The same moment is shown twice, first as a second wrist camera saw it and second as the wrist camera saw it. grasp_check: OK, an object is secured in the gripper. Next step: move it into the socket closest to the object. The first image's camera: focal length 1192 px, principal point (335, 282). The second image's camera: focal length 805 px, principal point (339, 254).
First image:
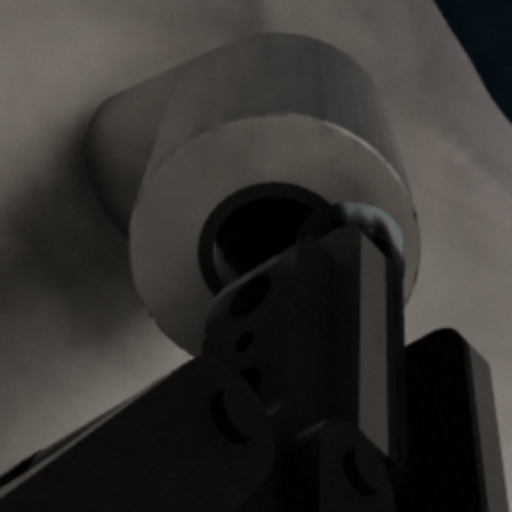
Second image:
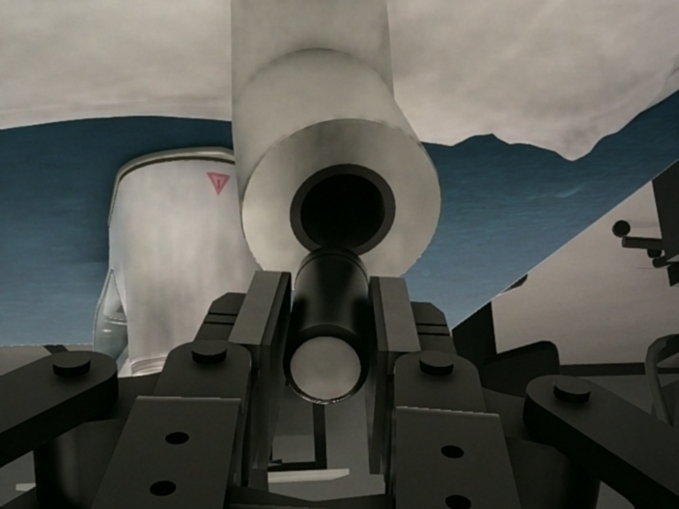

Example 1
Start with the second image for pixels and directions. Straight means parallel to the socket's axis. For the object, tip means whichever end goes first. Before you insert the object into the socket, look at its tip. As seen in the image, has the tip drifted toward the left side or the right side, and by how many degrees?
The right side, 6 degrees

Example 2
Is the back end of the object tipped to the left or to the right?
left

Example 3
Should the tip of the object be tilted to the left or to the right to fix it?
The tip should be tilted to the left.

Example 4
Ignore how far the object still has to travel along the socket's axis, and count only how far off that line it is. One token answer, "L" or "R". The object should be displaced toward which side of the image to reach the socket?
R

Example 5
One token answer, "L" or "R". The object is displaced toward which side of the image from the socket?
L

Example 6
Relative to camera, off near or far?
Far

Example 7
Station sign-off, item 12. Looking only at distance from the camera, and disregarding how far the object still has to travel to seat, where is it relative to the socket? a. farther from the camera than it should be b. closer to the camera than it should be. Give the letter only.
a

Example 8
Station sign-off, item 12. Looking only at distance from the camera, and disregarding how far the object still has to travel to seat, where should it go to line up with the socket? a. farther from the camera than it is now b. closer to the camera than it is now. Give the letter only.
b

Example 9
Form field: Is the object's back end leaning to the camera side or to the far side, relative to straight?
The back end leans 15° to the camera side.

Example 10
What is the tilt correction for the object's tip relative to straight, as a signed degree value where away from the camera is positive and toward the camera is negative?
-15°

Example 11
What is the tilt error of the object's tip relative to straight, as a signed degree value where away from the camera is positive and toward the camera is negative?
+15°
